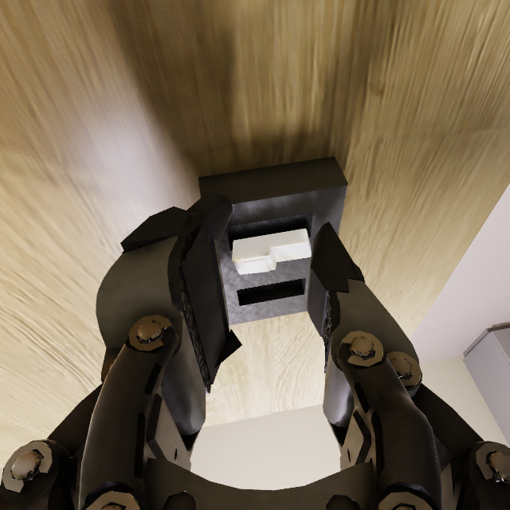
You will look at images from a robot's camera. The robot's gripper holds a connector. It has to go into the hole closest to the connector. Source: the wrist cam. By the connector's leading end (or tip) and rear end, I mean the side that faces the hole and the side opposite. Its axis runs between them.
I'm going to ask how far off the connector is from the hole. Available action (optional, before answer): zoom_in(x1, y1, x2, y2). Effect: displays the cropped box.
zoom_in(170, 140, 340, 310)
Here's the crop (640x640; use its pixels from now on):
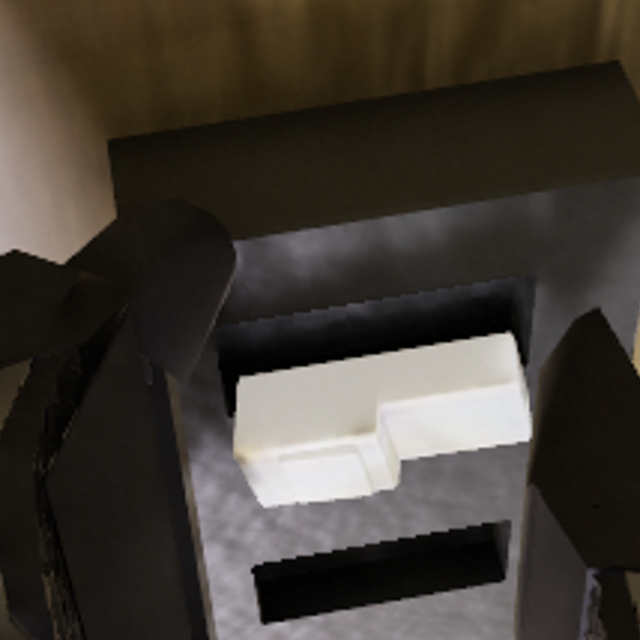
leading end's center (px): [383, 382]
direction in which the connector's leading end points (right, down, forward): [0.01, -0.79, 0.61]
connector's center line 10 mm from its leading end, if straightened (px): [406, 467]
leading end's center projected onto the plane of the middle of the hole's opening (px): [375, 353]

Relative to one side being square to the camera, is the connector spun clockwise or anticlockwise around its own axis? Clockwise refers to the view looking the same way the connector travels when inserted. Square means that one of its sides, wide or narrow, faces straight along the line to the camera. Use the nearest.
anticlockwise

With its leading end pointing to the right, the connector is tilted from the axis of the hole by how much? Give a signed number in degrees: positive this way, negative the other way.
+11

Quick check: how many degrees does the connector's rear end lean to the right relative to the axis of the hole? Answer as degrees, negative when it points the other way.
-11

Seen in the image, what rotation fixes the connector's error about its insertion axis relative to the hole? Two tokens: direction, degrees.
clockwise 13

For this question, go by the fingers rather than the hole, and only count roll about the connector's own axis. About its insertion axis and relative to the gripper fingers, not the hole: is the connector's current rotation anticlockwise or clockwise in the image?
anticlockwise
